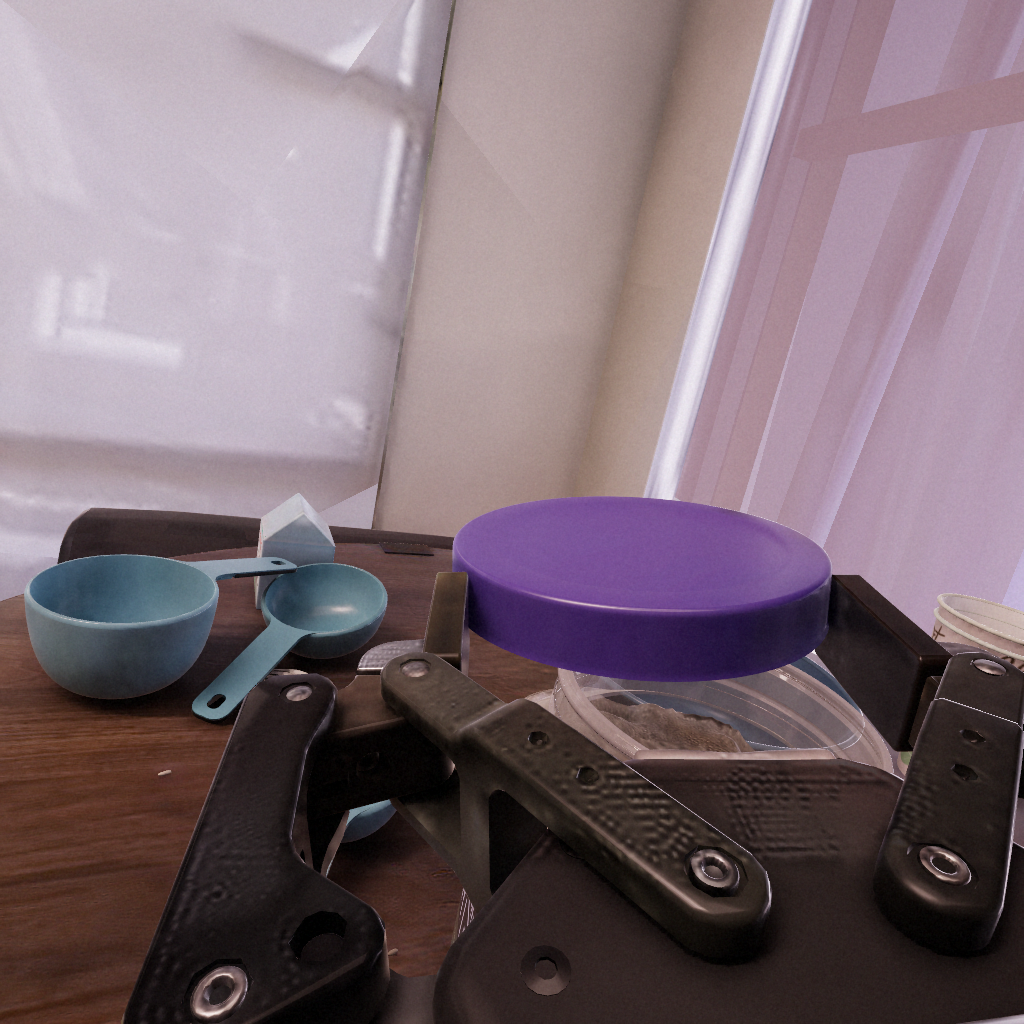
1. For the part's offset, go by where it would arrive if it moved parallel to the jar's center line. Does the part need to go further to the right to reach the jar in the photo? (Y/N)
Y
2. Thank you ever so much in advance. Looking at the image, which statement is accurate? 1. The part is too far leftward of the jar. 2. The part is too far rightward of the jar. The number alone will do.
1
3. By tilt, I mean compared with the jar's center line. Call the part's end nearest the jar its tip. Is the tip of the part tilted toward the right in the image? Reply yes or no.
yes
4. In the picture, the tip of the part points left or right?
right
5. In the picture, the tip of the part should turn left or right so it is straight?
left
